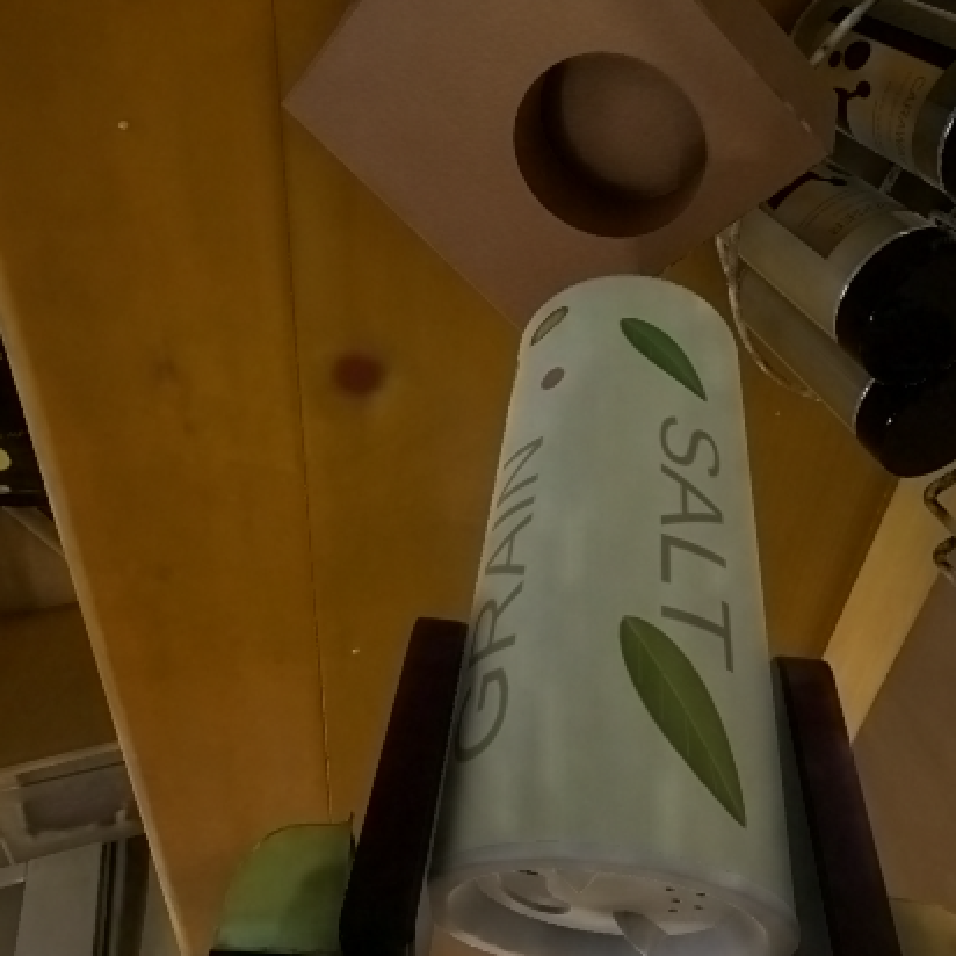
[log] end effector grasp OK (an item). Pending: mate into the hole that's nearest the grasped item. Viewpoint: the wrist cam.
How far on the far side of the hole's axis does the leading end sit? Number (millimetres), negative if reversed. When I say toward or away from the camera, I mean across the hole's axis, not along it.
+18.4

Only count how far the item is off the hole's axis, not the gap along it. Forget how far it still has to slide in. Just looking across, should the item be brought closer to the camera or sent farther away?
closer

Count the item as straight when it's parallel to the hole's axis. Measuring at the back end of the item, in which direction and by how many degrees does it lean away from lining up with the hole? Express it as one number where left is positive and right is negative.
-12°

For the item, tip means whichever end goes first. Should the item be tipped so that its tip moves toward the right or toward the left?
Its tip should move toward the right.
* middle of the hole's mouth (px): (607, 151)
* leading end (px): (627, 355)
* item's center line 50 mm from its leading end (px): (617, 588)
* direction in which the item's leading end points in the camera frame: [0.11, -0.64, 0.76]
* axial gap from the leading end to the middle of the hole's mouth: 35.7 mm
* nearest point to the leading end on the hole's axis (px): (558, 234)
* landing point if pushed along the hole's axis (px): (663, 259)
